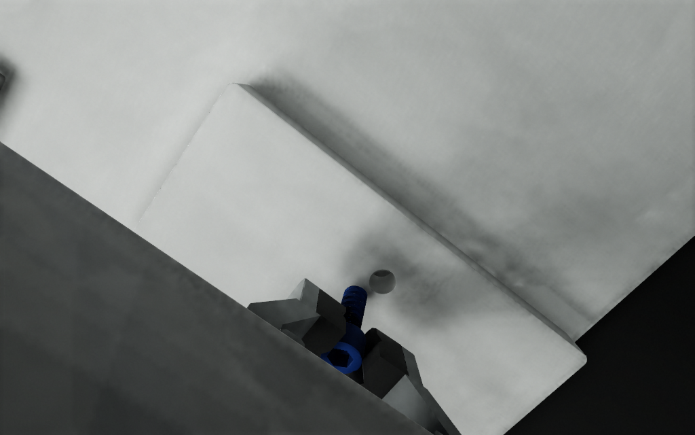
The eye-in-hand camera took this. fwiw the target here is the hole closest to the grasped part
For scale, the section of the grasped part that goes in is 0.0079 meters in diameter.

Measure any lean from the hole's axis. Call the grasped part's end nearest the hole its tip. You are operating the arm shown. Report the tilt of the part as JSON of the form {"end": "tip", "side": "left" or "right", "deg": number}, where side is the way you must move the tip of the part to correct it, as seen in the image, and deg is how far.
{"end": "tip", "side": "left", "deg": 8.0}

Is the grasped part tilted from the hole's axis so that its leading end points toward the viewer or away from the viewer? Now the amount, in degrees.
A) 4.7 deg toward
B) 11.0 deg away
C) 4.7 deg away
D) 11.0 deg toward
D

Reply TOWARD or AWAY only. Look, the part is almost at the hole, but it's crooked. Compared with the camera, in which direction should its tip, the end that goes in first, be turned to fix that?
AWAY

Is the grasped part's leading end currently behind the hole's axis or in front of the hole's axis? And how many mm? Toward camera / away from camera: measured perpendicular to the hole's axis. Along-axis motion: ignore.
3 mm behind

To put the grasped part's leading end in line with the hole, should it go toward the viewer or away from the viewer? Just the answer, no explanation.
Toward

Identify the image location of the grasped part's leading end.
(355, 294)

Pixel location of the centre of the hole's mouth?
(382, 282)

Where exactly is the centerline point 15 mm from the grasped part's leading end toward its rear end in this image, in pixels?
(348, 325)

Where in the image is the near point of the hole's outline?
(382, 269)

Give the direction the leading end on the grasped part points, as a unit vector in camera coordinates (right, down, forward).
[0.17, -0.46, 0.87]

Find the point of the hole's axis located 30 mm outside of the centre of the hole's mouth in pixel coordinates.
(387, 332)

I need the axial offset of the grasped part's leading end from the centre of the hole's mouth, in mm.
2

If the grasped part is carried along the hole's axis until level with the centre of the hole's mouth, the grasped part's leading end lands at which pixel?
(356, 291)

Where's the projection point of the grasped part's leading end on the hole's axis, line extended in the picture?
(383, 284)

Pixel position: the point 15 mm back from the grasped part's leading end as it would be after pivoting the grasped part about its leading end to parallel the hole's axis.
(354, 317)

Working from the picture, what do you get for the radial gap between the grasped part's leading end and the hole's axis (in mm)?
10
